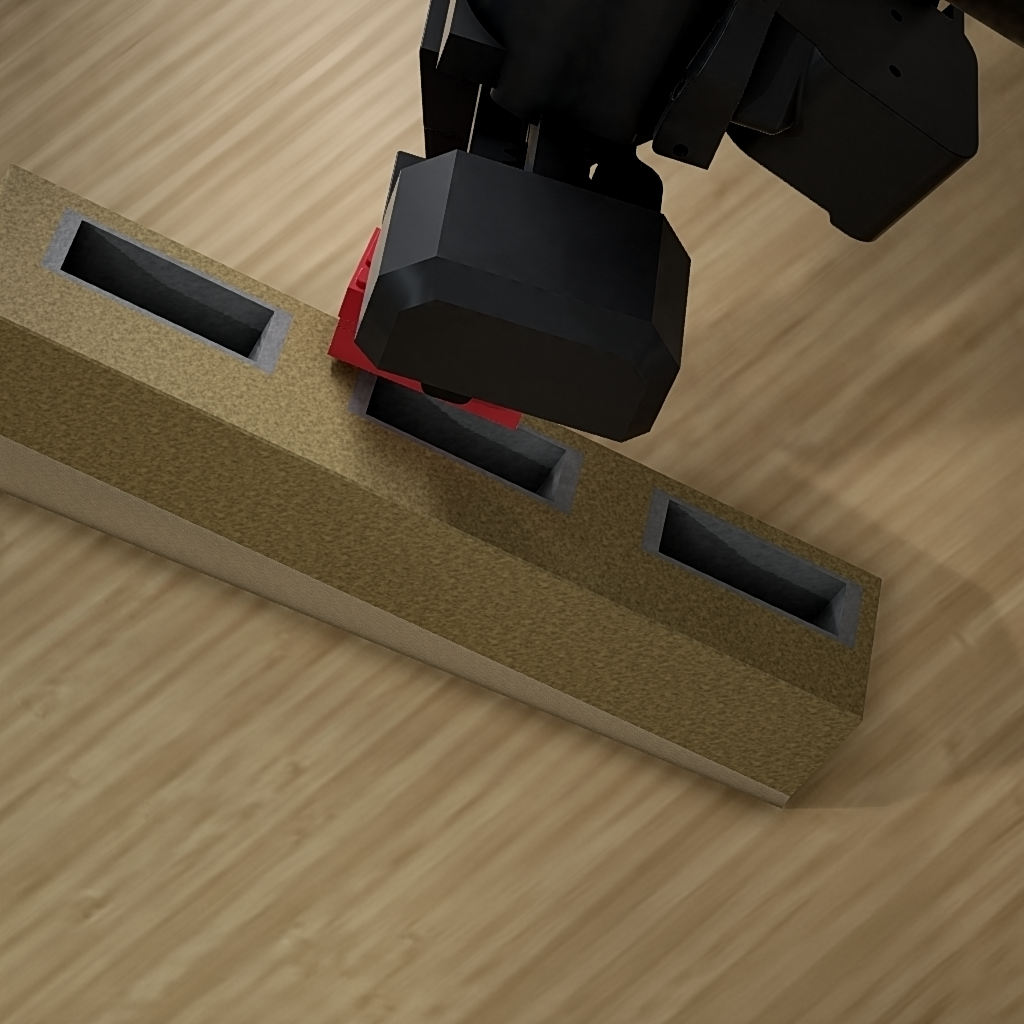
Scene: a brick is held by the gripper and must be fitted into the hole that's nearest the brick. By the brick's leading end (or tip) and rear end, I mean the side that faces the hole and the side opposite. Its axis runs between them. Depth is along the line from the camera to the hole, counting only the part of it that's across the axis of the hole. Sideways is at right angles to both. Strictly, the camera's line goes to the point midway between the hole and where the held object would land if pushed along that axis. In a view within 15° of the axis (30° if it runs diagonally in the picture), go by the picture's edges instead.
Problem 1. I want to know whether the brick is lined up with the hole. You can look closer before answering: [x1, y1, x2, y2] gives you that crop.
[170, 20, 760, 610]
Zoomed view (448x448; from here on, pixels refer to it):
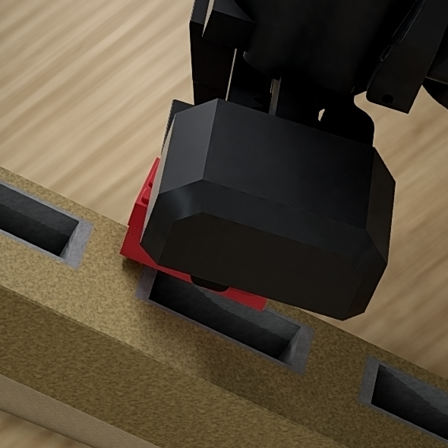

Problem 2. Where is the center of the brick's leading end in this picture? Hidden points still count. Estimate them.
[197, 267]

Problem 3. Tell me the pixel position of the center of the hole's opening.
[226, 313]

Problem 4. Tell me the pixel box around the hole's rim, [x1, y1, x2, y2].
[148, 260, 301, 366]

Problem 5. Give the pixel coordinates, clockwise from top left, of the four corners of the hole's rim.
[160, 260], [301, 326], [291, 366], [148, 298]

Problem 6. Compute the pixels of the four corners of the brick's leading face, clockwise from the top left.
[133, 223], [274, 280], [262, 311], [119, 254]

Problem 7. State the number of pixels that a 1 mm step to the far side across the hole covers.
2.2

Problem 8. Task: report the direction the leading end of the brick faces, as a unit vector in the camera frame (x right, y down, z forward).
[-0.29, 0.67, 0.69]

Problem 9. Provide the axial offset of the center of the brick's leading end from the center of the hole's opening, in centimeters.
0.67

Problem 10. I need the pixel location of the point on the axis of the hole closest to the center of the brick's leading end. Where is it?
[234, 300]

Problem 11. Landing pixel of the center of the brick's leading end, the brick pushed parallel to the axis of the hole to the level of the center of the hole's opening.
[188, 280]

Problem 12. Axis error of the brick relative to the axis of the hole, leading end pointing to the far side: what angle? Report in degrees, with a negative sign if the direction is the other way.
-1.1

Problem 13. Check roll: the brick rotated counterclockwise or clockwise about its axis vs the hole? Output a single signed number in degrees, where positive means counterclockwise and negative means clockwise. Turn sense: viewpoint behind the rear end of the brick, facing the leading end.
-4.6

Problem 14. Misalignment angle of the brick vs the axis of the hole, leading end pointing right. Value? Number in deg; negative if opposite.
9.4

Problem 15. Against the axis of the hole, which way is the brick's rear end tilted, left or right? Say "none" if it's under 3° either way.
left

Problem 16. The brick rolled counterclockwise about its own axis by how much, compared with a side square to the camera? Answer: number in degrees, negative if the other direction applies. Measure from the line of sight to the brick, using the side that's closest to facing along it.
-1.5

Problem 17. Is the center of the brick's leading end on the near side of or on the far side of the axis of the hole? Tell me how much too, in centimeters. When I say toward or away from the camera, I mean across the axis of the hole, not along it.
0.29 cm to the far side

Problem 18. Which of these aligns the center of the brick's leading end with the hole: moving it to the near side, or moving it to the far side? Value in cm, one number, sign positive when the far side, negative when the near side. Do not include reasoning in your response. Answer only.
-0.29
